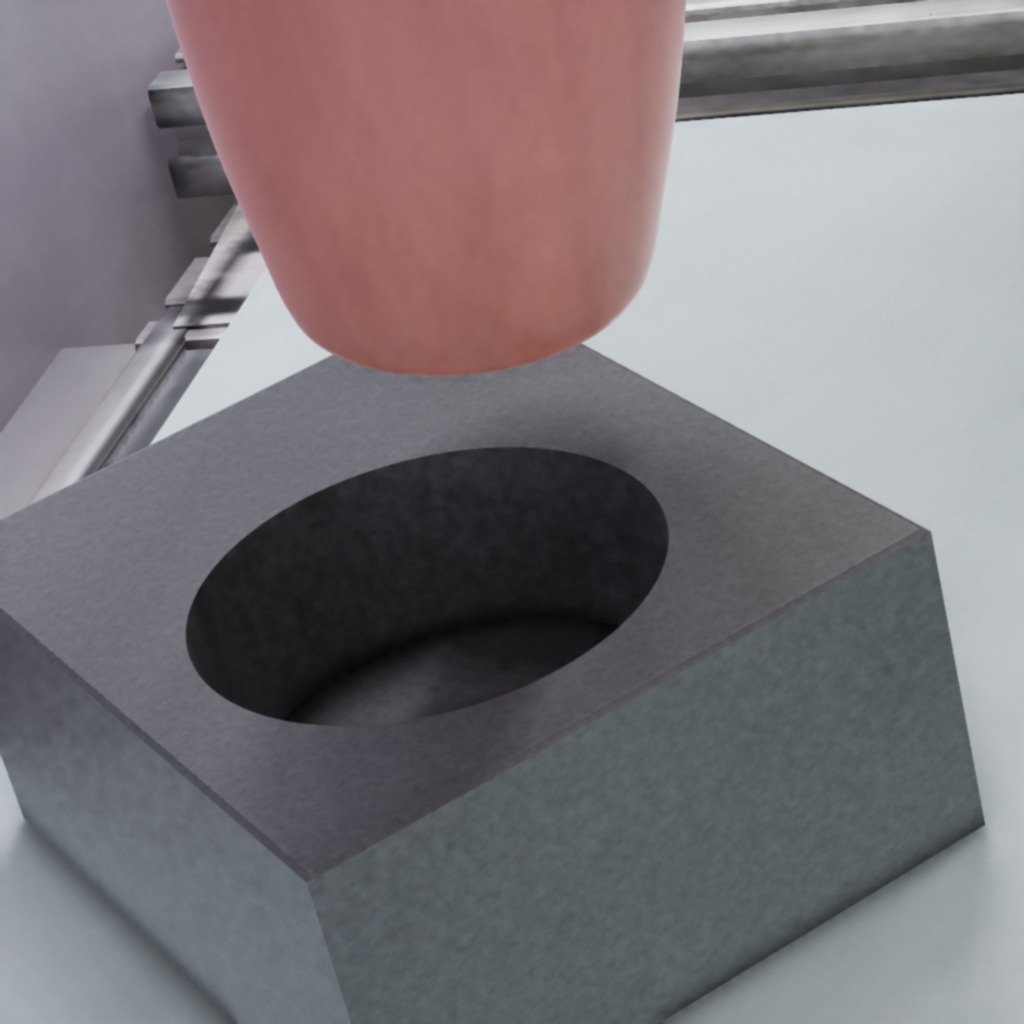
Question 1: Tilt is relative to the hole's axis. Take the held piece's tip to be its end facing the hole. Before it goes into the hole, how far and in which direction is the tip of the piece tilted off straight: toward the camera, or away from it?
7.6° away from the camera

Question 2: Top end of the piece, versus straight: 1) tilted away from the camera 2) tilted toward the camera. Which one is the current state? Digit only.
2

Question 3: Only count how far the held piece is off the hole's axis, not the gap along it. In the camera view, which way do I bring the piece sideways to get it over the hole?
To the left

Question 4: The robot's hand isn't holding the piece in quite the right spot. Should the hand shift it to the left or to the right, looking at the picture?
It should shift it to the left.

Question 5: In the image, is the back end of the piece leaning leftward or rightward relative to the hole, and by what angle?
Rightward, 5.3°

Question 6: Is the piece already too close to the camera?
No
